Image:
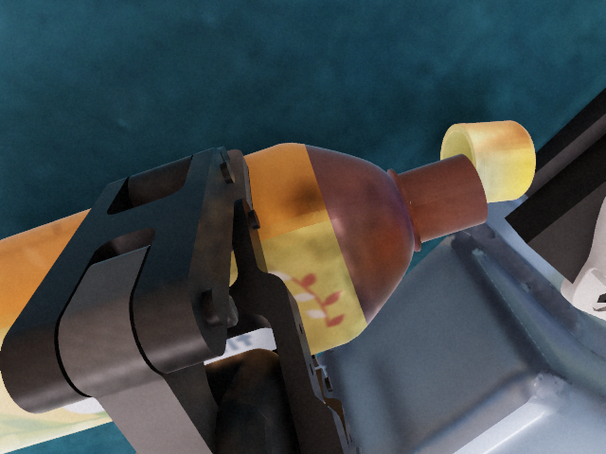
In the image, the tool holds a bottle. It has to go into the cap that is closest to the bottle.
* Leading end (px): (471, 188)
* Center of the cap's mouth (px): (456, 165)
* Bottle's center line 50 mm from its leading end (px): (332, 234)
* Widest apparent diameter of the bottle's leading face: 73 px
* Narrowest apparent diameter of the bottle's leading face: 22 px
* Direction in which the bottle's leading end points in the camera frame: [0.95, -0.32, -0.05]
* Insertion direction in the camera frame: [0.99, -0.10, 0.11]
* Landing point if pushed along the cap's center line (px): (482, 187)

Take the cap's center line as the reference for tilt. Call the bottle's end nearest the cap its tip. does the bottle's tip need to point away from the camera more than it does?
yes

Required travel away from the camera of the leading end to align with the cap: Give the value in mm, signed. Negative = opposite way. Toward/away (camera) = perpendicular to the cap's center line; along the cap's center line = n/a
19

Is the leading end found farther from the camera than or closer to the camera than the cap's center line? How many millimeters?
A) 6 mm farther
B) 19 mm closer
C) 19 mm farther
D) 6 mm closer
B

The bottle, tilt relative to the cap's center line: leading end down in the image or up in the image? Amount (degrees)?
Up, 13.3°

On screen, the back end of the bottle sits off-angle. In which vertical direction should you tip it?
Up

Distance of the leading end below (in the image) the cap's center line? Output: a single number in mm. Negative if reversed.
9
